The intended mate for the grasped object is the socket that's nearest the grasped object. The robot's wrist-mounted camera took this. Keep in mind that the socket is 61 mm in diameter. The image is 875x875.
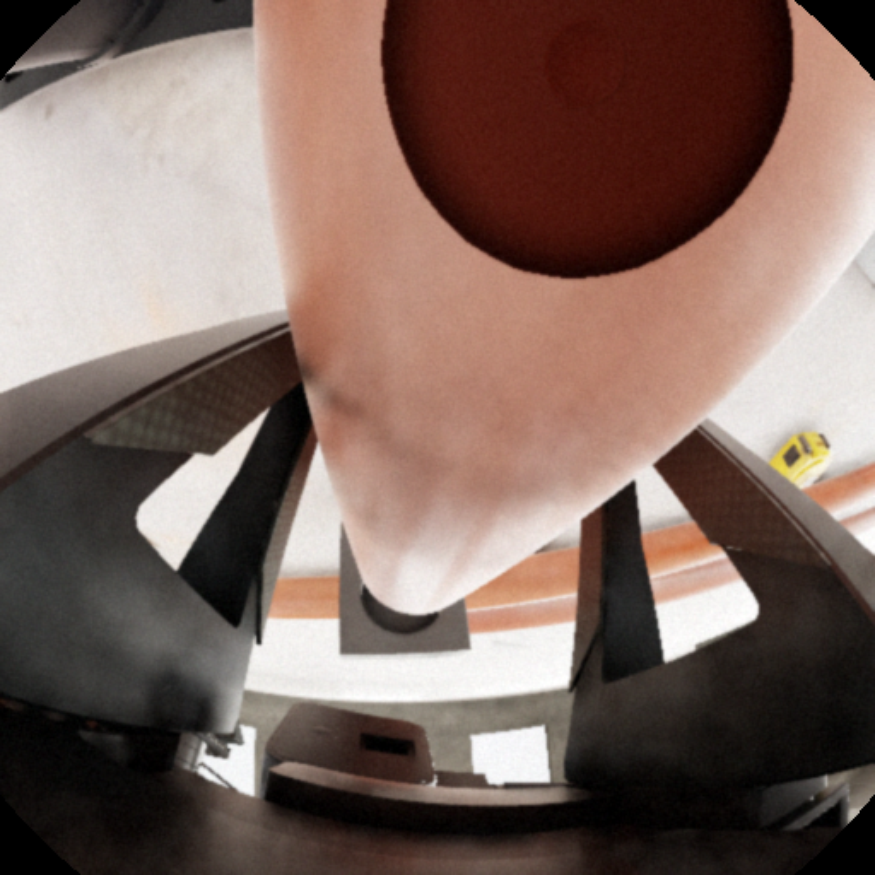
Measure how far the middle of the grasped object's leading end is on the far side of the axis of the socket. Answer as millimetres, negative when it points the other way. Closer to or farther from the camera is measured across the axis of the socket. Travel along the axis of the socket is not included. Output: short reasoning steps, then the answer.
Leading end at x=416, y=556, socket at x=402, y=593
Gap along the axis ≈ 99.0 mm
Pushed straight in, it lands at x=399, y=608
Its miss has a component of 15.2 px towards the camera
Scale that way ≈ 1.3 px/mm
Offset = 15.2 / 1.3 = 11.7 mm
Final answer: -11.7
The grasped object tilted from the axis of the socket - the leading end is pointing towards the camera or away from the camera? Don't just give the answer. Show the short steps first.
Leading end at x=416, y=556
50 mm back along its center line: x=427, y=526
If it were straight, that would be at x=433, y=505
The difference has a component of 21.3 px towards the camera
At about 2.32 px/mm, that's 21.3 / 2.32 = 9.2 mm
Its back end leans asin(9.2 / 50) = 11° that way, so its leading end points away from the camera
Final answer: Away
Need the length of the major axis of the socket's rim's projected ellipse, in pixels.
85
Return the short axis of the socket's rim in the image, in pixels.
78
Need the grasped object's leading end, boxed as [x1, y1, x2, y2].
[357, 501, 474, 614]
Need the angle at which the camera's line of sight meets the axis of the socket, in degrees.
18
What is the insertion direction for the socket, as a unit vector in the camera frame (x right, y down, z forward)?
[-0.17, 0.64, 0.75]
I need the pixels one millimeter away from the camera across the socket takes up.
1.3
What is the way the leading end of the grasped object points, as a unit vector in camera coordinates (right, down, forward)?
[-0.13, 0.50, 0.86]
